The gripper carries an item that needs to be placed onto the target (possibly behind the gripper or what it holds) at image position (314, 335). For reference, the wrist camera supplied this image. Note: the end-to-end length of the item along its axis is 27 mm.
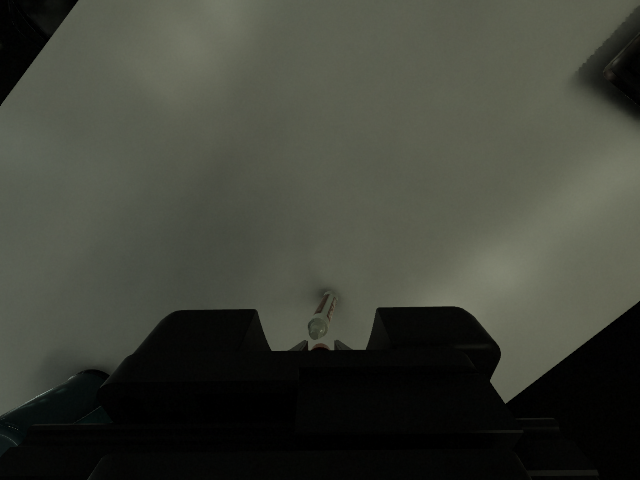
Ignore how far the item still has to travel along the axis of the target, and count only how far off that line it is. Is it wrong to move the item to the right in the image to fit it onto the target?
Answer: Yes
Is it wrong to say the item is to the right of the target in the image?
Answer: No
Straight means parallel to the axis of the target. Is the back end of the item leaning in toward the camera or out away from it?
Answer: toward
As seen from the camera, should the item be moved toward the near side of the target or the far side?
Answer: near
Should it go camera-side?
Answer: Yes.
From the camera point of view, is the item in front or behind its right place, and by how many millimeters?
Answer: Behind, 1.9 mm
